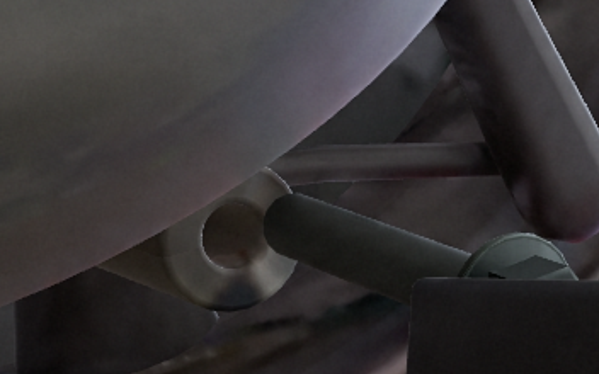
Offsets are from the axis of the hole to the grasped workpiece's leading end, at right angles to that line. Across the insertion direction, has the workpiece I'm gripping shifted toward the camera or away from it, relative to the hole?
It has shifted toward the camera.

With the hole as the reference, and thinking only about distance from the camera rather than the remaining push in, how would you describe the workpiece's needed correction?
Further from the camera

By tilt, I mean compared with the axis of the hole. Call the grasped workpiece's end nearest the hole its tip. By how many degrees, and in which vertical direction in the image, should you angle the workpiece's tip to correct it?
2° down

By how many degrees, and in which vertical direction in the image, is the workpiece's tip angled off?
2° up

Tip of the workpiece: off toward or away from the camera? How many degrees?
Toward, 3°

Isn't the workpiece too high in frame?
Yes

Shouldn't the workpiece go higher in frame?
No
